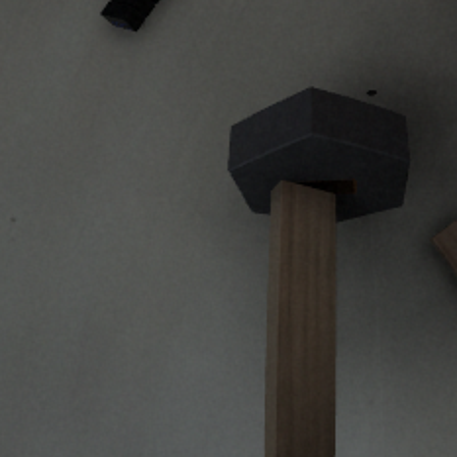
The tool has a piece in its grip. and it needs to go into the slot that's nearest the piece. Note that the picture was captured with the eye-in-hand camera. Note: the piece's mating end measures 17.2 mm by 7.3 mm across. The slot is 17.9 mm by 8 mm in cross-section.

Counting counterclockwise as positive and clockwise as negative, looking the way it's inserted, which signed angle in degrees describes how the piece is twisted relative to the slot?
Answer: -35°

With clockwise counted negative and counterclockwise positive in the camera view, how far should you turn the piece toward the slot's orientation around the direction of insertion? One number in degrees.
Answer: +35°

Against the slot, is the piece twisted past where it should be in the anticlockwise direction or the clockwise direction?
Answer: clockwise

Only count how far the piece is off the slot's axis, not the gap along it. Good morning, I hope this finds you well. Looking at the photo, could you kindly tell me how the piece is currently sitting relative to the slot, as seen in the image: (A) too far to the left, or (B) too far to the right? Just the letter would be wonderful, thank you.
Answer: A

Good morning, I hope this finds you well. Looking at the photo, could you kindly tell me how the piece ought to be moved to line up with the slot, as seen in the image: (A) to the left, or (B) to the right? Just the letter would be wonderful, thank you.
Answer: B

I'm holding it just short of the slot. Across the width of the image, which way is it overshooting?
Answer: To the left.
